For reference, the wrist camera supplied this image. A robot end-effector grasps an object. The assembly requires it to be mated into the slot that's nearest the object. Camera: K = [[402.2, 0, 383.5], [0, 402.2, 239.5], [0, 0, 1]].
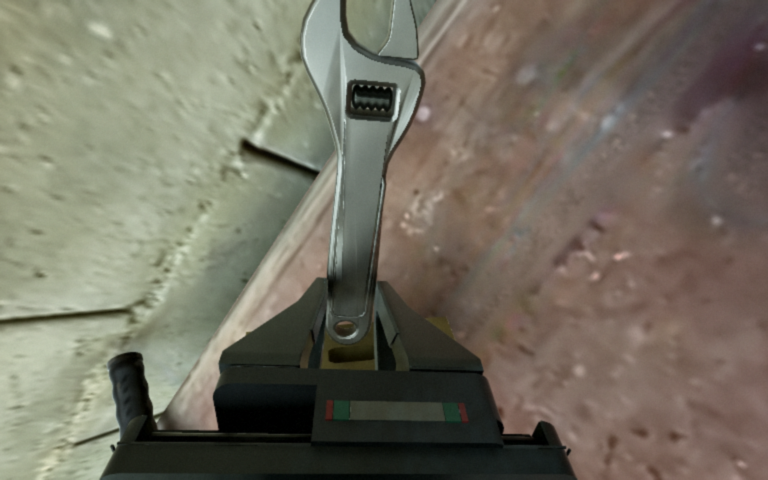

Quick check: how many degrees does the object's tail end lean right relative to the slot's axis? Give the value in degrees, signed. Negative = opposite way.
4.4

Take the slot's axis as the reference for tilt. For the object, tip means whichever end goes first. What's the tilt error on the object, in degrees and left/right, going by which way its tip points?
4.4° left

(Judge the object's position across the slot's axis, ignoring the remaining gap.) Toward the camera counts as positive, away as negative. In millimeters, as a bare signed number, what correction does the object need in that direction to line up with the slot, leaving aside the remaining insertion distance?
1.3

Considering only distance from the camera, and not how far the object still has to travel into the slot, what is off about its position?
It is too far from the camera

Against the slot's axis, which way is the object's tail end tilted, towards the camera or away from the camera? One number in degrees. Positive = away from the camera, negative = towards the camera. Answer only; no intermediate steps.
1.0

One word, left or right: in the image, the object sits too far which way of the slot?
left

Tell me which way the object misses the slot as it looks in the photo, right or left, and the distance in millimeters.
Left, 3.6 millimeters

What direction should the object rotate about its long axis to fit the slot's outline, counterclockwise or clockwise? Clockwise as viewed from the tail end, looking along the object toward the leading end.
counterclockwise

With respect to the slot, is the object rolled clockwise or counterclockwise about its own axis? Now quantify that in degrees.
clockwise, 5.0 deg

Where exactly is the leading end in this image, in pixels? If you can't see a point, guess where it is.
(346, 342)

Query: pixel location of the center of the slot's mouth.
(353, 353)

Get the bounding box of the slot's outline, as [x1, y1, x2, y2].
[328, 344, 378, 363]

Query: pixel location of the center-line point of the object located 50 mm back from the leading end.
(353, 263)

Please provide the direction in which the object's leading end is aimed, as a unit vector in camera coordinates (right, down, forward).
[-0.12, 0.84, 0.53]

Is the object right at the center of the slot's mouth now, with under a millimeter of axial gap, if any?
no

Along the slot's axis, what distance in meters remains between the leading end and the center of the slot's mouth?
0.0075 m

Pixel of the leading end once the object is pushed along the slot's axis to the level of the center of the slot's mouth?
(346, 351)
